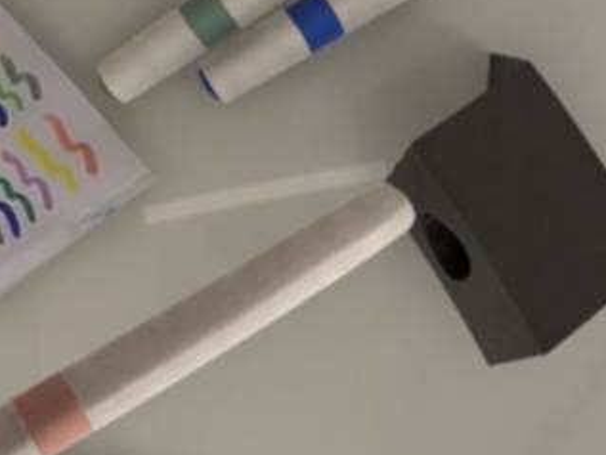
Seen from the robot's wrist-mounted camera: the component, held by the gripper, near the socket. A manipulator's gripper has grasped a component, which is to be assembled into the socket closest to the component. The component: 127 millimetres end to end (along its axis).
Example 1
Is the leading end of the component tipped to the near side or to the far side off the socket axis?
Far side
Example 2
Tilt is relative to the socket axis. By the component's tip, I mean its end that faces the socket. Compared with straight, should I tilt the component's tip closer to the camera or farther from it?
Closer to the camera.
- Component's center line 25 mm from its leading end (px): [316, 257]
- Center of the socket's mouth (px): [446, 248]
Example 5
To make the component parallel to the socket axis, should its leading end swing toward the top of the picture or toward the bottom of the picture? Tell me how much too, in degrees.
1° up
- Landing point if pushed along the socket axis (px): [431, 181]
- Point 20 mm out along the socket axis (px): [386, 291]
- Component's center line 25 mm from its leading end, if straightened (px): [312, 263]
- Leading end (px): [397, 205]
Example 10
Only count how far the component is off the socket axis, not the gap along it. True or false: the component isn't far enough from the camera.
True
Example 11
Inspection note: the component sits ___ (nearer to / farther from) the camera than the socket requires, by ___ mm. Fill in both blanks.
Nearer to, 14.3 mm
